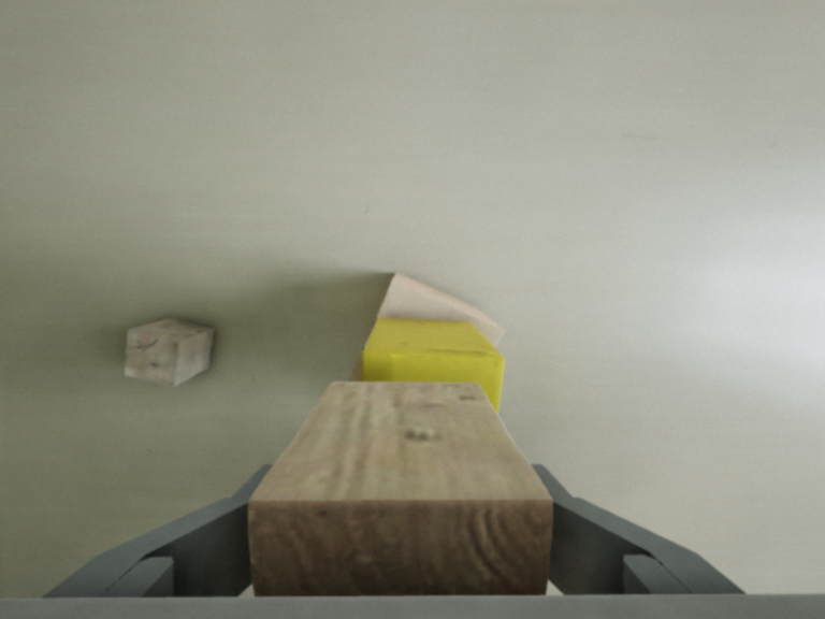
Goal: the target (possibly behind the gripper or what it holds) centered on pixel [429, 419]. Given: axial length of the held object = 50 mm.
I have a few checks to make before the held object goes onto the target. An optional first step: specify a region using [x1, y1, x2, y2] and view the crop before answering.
[160, 109, 670, 619]
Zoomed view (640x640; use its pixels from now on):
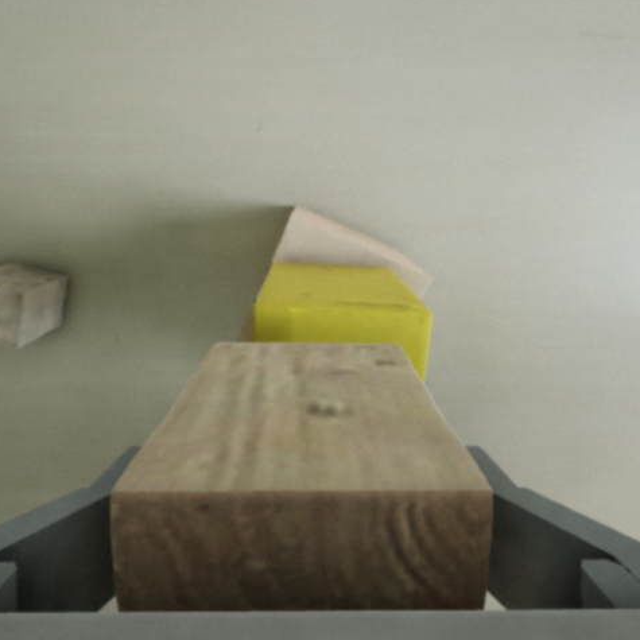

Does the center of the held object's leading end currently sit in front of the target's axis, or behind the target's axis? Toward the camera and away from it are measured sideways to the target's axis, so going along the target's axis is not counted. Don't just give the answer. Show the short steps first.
Leading end at (306, 426), target at (338, 390)
Gap along the axis ≈ 21.5 mm
Pushed straight on, it lands at (307, 382)
Its miss has a component of 9.1 px toward the viewer
Scale that way ≈ 2.63 px/mm
Offset = 9.1 / 2.63 = 3.5 mm
Answer: in front

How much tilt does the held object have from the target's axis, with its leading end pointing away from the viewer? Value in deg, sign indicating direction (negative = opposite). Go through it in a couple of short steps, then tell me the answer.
Leading end at (306, 426)
30 mm back along its center line: (304, 522)
If it were straight, that would be at (305, 533)
The difference has a component of 9.9 px toward the viewer
At about 4.21 px/mm, that's 9.9 / 4.21 = 2.4 mm
Its tail end leans asin(2.4 / 30) = 5° that way, so its leading end points away from the viewer
Answer: +5

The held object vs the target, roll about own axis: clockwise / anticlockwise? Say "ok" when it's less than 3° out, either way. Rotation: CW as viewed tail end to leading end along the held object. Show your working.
Across its leading end, its midline runs from (218, 426) to (394, 426)
Matched to the target, that would run from (218, 423) to (394, 429)
So it's rolled about 2° anticlockwise
Answer: ok

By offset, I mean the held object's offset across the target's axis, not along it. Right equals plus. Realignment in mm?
10.4 mm

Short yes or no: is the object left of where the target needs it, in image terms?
Yes

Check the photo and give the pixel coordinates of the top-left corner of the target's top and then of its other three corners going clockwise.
(252, 304), (434, 312), (415, 466), (249, 461)

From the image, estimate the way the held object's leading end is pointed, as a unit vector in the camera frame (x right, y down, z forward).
[-0.02, -0.12, 0.99]

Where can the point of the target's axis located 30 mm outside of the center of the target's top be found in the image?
(347, 458)

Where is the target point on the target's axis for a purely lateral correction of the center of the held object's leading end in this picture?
(344, 434)
